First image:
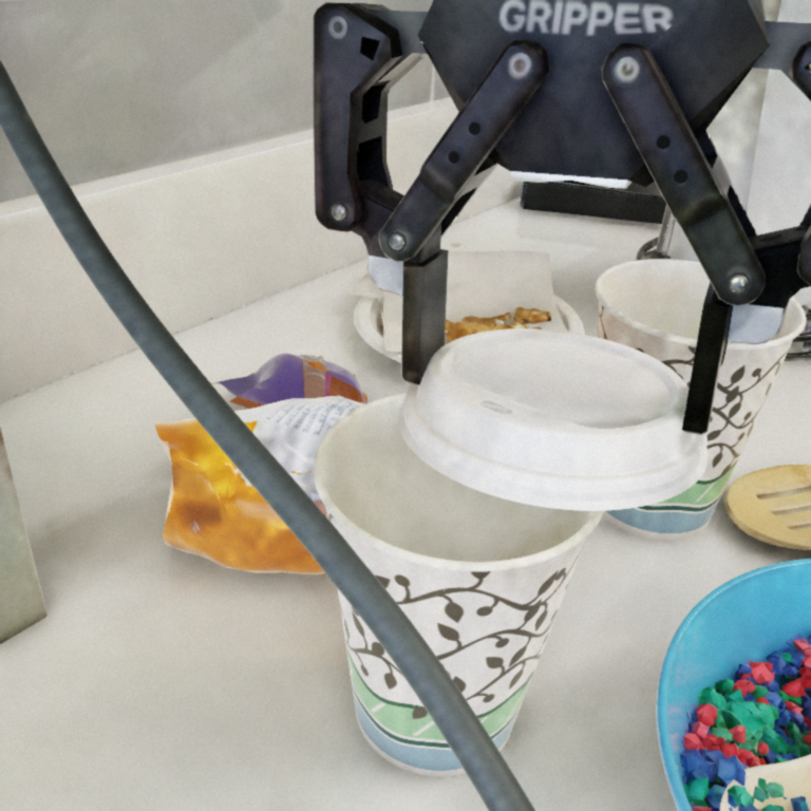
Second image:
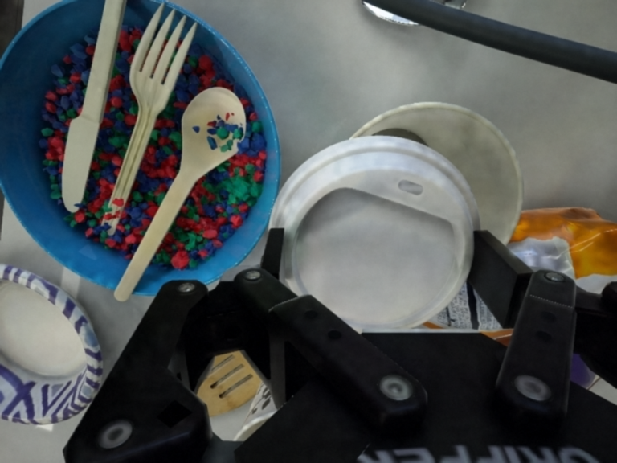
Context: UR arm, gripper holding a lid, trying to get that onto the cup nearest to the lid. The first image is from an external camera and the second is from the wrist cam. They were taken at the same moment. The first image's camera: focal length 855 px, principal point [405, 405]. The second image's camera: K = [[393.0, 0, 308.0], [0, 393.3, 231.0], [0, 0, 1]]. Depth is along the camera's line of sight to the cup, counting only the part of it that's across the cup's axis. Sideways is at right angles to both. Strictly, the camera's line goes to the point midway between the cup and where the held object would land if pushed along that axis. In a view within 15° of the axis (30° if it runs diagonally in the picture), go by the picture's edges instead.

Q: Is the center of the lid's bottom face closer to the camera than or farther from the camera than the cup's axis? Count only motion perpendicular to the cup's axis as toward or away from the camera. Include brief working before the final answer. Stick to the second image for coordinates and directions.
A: The second image: leading end at [372, 241], cup at [422, 204]
The first image: leading end at [549, 426], cup at [460, 464]
Let g be the gap along the axis, d the offset away from the second image's camera, and s the offset to the right in the second image
s ≈ -26.8 mm
In the second image it looks -1.3 mm out along the axis: 0.31 g + 0.93 d + 0.22 s = -1.3
In the first image it looks 14.4 mm out along the axis: 0.81 g + 0.57 d - 0.15 s = 14.4
Solving: g = 12.2 mm, d = 0.9 mm
=> farther

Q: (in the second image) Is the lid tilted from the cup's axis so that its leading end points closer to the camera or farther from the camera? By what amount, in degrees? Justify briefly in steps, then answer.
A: If it were straight, the lid would be seen about 19° from end-on
It's seen about 26° from end-on
Its back end leans 26 - 19 = 7° farther from the camera, so its leading end points closer to the camera
=> closer, 7 degrees
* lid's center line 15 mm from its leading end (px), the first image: [556, 381]
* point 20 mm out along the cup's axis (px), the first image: [466, 409]
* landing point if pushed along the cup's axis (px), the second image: [370, 233]
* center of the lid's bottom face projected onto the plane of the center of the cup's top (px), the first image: [544, 458]
